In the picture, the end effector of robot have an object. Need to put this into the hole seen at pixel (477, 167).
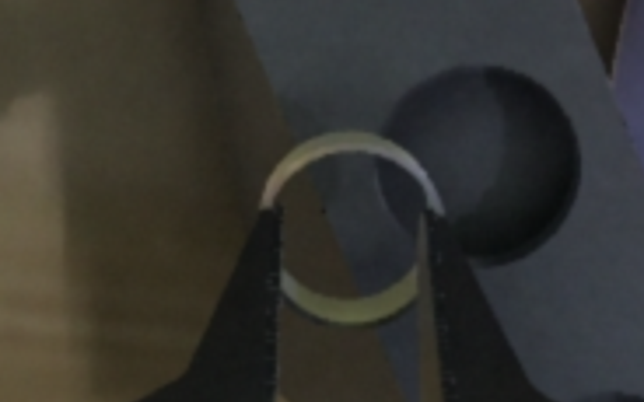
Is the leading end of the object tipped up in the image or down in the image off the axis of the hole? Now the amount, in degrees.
1° down
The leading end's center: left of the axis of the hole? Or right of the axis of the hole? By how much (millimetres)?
14 mm left
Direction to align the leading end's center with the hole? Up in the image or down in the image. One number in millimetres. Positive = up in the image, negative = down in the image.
5
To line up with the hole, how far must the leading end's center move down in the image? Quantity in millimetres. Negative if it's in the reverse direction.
-5
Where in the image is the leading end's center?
(348, 219)
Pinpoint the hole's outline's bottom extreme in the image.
(475, 269)
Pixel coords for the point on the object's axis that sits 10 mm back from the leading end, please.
(351, 235)
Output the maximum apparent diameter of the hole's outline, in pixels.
208
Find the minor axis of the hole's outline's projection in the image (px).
202
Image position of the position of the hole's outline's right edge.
(581, 168)
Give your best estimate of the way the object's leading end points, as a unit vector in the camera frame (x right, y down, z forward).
[-0.04, -0.14, 0.99]
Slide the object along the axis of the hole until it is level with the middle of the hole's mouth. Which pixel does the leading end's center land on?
(352, 205)
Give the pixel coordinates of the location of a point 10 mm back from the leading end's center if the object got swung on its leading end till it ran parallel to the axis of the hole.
(344, 237)
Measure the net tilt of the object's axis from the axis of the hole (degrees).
5
